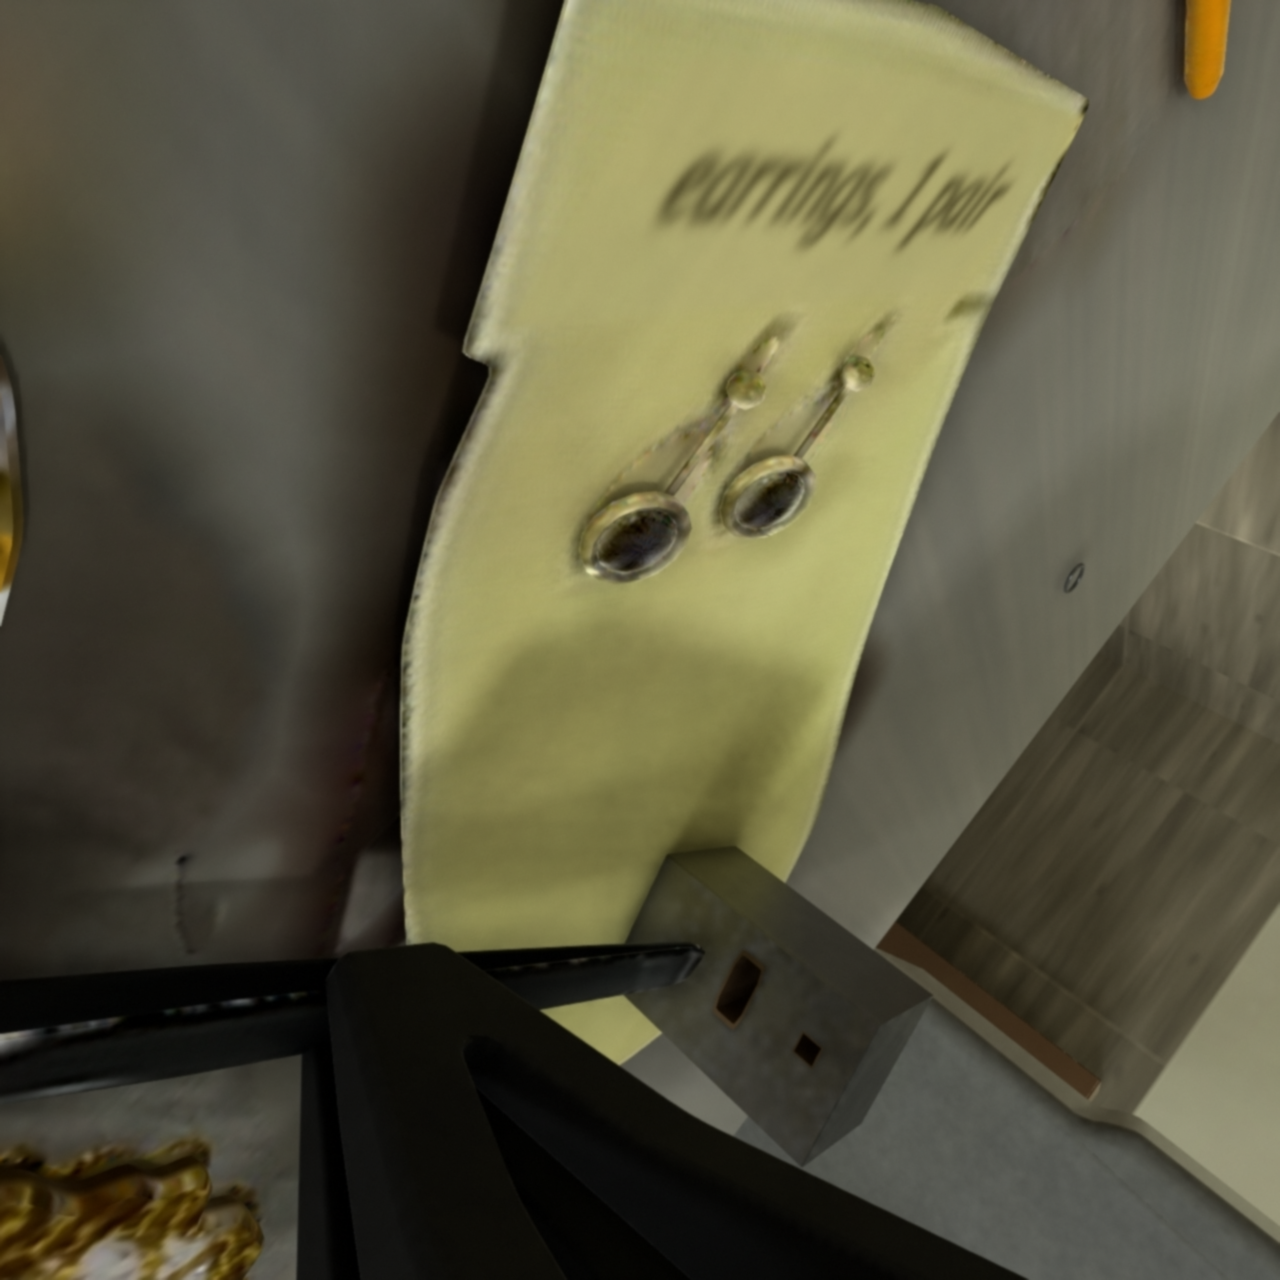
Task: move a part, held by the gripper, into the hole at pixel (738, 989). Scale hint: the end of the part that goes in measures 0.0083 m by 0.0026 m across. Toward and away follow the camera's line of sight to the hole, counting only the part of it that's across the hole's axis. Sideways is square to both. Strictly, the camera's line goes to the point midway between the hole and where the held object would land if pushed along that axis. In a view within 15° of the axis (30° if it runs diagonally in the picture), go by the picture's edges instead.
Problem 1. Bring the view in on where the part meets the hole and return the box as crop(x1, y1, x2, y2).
crop(550, 820, 820, 1090)
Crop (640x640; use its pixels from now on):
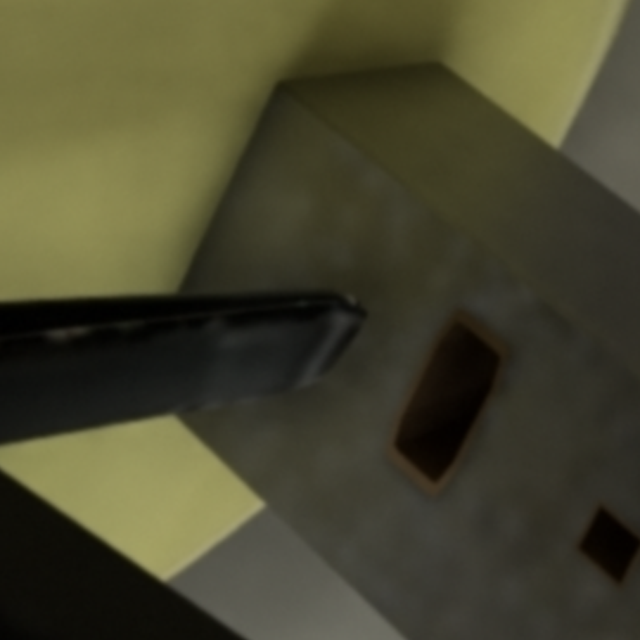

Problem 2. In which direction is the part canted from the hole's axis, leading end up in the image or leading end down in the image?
down

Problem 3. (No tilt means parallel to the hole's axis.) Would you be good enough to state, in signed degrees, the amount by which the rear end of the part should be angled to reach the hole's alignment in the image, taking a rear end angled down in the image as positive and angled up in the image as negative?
+6°

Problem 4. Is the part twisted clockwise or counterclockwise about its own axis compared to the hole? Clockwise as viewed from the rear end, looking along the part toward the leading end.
clockwise

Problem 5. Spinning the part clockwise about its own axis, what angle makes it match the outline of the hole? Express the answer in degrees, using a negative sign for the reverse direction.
-8

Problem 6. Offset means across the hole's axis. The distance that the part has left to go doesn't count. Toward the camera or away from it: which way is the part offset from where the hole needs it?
Away
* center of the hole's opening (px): [446, 402]
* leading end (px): [337, 338]
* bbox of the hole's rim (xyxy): [394, 323, 500, 480]
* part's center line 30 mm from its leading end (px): [32, 372]
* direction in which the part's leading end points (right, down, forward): [0.61, 0.20, 0.77]
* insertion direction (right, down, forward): [0.61, 0.09, 0.79]
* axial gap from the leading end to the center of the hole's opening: 5.4 mm
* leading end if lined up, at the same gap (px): [402, 418]
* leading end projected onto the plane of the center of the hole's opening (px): [381, 324]
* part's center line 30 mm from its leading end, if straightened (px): [33, 434]
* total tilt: 6°
